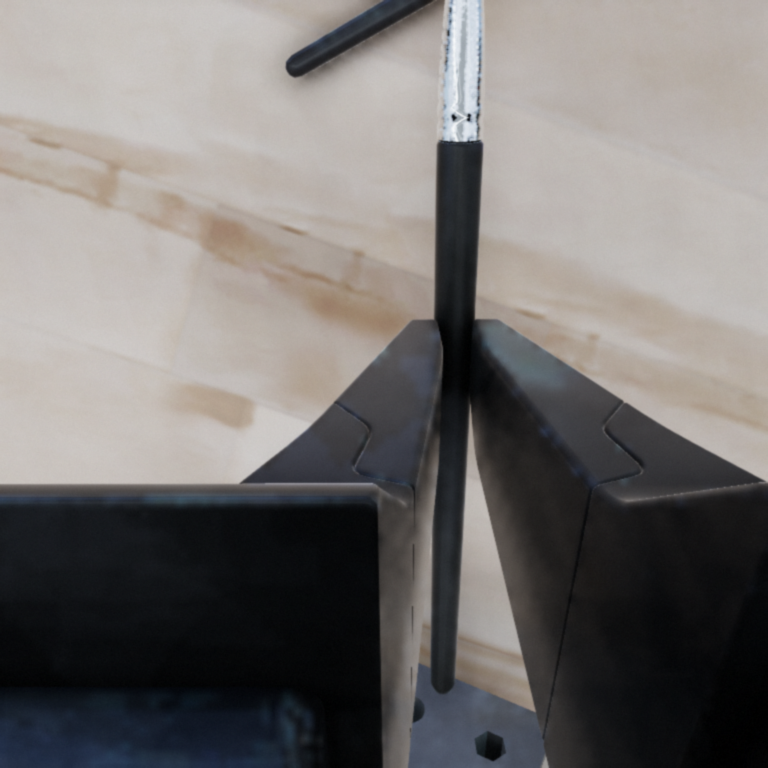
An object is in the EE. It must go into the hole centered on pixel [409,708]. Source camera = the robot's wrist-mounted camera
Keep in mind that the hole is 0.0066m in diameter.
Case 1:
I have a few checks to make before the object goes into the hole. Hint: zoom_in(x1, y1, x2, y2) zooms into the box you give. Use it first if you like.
zoom_in(350, 540, 560, 750)
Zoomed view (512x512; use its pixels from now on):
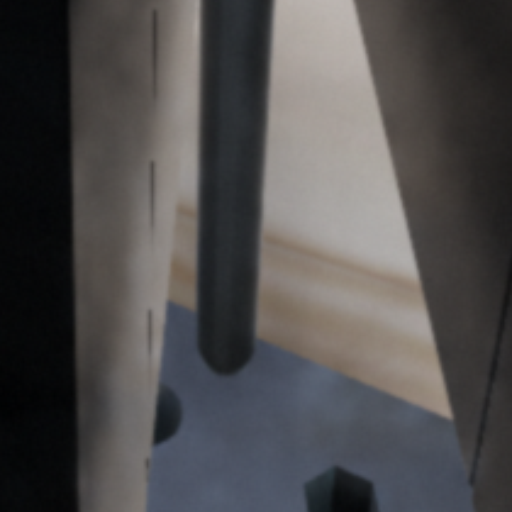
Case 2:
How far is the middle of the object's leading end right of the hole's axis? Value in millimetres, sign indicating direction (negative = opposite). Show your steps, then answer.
Leading end at (225, 363), hole at (144, 411)
Gap along the axis ≈ 6.9 mm
Pushed straight in, it lands at (222, 420)
Its miss has a component of 78.8 px right
Scale that way ≈ 11.84 px/mm
Offset = 78.8 / 11.84 = 6.7 mm
Final answer: 6.7
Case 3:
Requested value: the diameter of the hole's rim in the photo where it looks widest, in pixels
77
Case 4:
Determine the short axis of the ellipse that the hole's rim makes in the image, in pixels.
67
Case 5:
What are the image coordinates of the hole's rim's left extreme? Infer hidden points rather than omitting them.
(105, 408)
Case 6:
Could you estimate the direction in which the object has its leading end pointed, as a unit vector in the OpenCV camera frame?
[0.02, 0.89, 0.45]
